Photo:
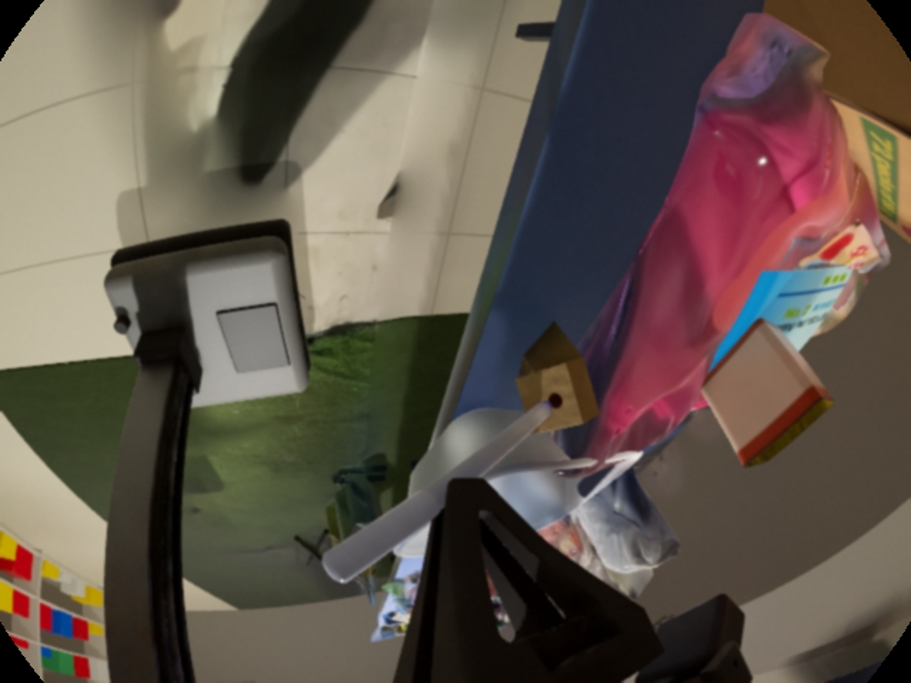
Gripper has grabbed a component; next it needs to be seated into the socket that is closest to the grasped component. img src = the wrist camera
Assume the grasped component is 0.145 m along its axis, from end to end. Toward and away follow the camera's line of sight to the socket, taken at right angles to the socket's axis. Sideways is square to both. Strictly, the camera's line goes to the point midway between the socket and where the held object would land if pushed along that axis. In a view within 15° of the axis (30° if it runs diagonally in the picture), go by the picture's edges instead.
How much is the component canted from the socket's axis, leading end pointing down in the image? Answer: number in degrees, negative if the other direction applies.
-9.2

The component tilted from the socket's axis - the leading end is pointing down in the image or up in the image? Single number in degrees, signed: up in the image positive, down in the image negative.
9.2

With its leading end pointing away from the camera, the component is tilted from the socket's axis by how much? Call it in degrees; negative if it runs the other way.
4.7

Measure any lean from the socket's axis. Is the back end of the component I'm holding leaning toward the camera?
Yes.

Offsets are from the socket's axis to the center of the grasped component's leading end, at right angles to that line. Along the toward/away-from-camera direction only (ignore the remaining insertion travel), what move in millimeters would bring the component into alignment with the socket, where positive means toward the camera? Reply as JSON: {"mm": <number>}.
{"mm": -5}

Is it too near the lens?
Yes

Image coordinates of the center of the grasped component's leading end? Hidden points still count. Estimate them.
[547, 406]

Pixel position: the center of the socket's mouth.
[555, 400]

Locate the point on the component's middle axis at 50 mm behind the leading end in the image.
[504, 442]

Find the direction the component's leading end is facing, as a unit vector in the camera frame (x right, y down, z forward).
[0.58, -0.18, 0.79]

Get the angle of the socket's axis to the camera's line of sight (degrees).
31.4°

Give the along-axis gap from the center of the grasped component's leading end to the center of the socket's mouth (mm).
19 mm

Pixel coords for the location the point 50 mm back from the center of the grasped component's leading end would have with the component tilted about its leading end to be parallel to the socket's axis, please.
[490, 429]
